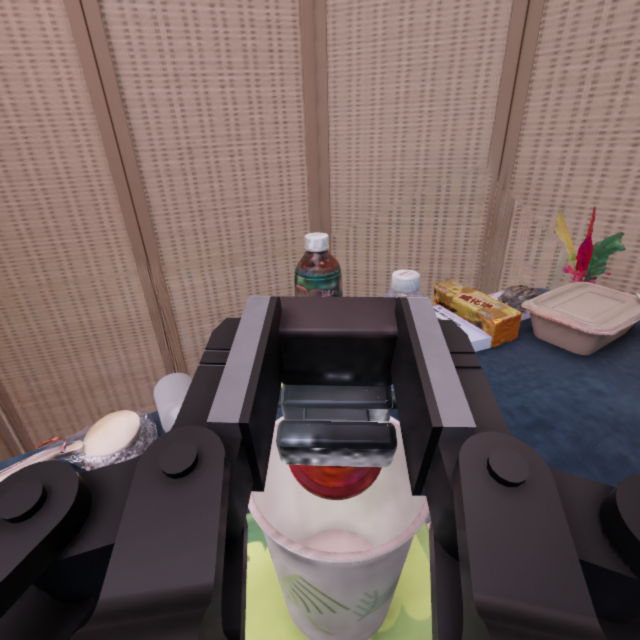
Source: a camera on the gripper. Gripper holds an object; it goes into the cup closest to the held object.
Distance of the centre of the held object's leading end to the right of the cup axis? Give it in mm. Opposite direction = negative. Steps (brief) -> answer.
Leading end at (335,450), cup at (338,464)
Gap along the axis ≈ 7.0 mm
Pushed straight in, it lands at (335,463)
Its miss has a component of 2.6 px left
Scale that way ≈ 2.54 px/mm
Offset = 2.6 / 2.54 = 1.0 mm
=> -1.0

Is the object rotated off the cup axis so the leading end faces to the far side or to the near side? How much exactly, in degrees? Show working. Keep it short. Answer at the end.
If it were straight, the object would be seen about 43° from end-on
It's seen about 23° from end-on
Its upper end leans 43 - 23 = 20° to the near side, so its leading end points to the far side
=> Far side, 20°

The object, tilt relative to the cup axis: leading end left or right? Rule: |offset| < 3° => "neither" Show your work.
Leading end at (335,450)
50 mm back along its center line: (336,379)
If it were straight, that would be at (332,338)
The difference has a component of 3.4 px right
At about 3.28 px/mm, that's 3.4 / 3.28 = 1.0 mm
Its upper end leans asin(1.0 / 50) = 1° that way, so its leading end points left
=> neither
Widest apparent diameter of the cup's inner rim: 178 px
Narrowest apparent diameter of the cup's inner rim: 146 px
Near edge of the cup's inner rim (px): (340,553)
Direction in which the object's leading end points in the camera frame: [0.02, 0.67, 0.74]
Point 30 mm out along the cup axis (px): (336,404)
